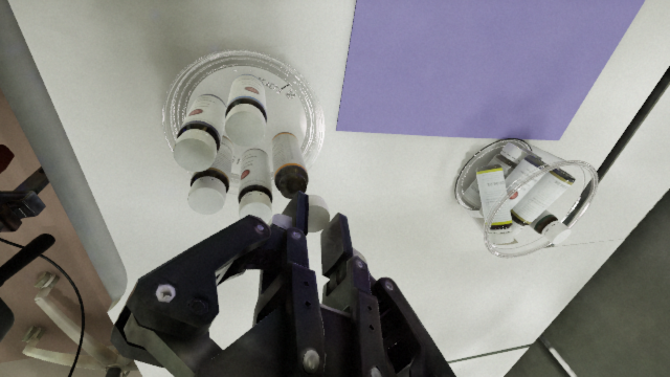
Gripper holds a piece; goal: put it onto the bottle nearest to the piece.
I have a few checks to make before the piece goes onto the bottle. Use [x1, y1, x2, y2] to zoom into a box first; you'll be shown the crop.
[260, 150, 370, 260]
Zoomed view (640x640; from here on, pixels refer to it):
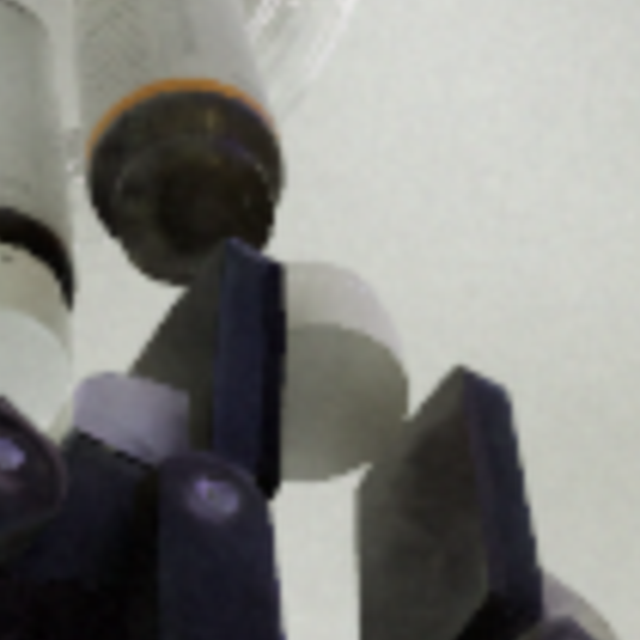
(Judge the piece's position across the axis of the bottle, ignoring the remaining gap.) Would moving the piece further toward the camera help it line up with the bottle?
Yes
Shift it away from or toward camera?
Toward
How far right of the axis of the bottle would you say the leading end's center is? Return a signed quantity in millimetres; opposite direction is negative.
9
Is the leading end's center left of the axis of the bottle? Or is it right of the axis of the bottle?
Right
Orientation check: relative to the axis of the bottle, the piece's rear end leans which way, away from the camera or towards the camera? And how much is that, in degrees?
5° towards
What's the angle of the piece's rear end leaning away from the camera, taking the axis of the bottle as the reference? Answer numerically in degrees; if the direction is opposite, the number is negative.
-5
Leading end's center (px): (299, 337)
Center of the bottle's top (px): (196, 225)
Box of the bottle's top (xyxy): [117, 159, 274, 287]
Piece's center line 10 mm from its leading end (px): (309, 388)
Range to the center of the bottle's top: 20.0 cm
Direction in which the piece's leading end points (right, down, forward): [-0.19, -0.50, 0.85]
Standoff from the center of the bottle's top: 14 mm
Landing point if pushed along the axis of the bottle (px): (280, 265)
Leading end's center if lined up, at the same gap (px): (210, 297)
